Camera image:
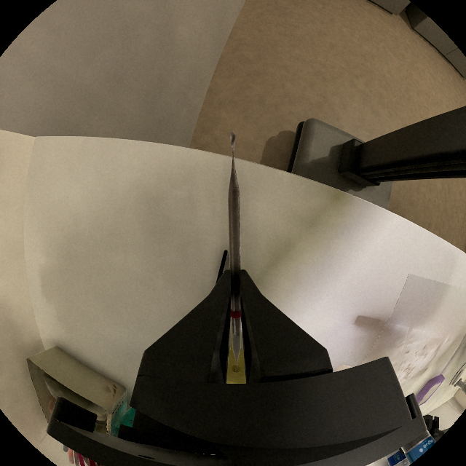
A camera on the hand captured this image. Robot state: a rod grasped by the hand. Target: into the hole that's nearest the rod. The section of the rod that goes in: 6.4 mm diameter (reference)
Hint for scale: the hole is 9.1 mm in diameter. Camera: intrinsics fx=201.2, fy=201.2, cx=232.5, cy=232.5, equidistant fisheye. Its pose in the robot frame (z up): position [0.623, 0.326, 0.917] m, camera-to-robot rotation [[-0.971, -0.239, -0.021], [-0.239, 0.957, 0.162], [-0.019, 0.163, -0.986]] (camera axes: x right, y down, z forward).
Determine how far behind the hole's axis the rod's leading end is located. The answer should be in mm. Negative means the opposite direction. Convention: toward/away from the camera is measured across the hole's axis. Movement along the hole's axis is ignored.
-6
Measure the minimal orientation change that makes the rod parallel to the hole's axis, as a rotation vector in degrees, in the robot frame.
[8, 0, -15]
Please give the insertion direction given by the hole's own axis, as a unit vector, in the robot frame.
[0.00, 1.00, 0.00]
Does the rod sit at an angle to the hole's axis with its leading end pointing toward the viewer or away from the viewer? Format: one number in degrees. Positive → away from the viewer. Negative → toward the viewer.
11
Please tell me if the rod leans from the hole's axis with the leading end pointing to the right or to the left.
Right
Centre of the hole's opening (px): (235, 368)
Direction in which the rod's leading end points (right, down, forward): [0.02, 0.96, 0.29]
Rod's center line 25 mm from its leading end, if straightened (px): (244, 352)
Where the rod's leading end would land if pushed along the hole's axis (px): (236, 373)
